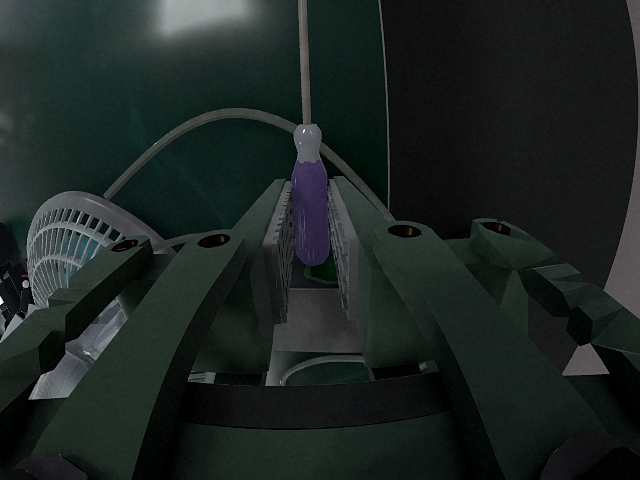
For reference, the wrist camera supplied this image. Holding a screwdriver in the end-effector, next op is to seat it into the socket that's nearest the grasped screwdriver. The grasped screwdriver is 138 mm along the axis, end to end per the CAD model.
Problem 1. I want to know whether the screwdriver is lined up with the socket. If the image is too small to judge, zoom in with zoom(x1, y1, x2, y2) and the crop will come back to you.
zoom(180, 100, 390, 310)
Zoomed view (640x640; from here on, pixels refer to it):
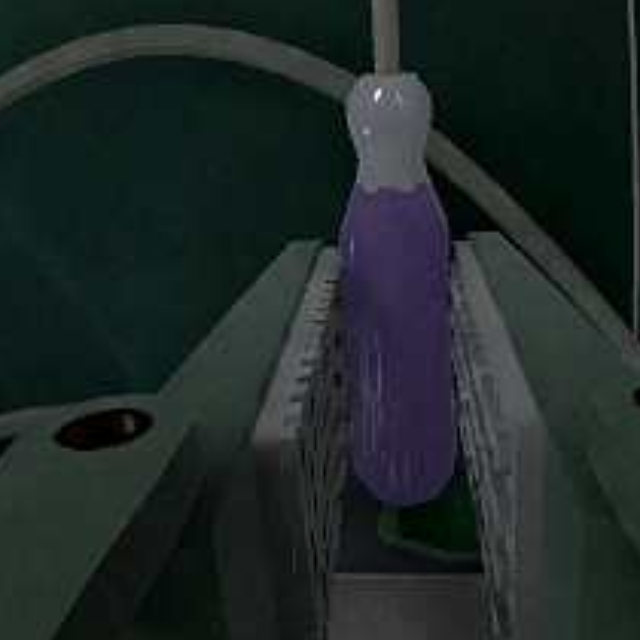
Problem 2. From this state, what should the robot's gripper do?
Swing the screwdriver's rear end 6° further from the camera, pivoting on its leading end. Move the screwdriver 8.4 mm to the right and 8.5 mm nearer to the camera. Then slide it straight in.
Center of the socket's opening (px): (464, 515)
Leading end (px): (407, 487)
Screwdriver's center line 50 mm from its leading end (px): (391, 164)
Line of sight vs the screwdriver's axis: 58°
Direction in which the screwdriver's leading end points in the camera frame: [0.03, 0.88, 0.48]
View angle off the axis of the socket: 62°
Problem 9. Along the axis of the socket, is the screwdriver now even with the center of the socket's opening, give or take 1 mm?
Yes
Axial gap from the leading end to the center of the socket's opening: 0.8 mm
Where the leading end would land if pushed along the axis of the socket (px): (407, 492)
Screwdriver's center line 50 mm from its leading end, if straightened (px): (386, 159)
